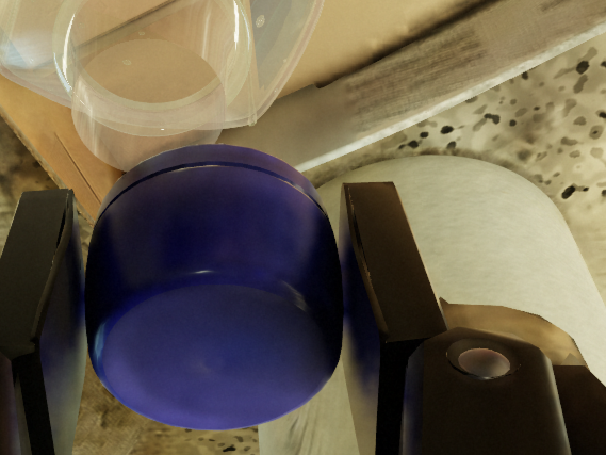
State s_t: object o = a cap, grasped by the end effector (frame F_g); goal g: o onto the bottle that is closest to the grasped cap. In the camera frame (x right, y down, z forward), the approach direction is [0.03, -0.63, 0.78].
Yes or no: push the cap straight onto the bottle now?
No. Swing the cap's back end 5.6° toward the viewer, pivoting on its leading end. Shift the cap 8.7 mm to the left and 2.6 mm toward the viewer. Then push it straight on.
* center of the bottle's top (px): (148, 110)
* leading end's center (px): (210, 231)
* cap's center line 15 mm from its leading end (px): (213, 318)
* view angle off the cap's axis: 42.9°
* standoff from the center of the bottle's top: 25.5 mm
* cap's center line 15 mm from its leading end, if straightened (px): (213, 309)
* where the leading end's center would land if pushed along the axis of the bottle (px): (207, 126)
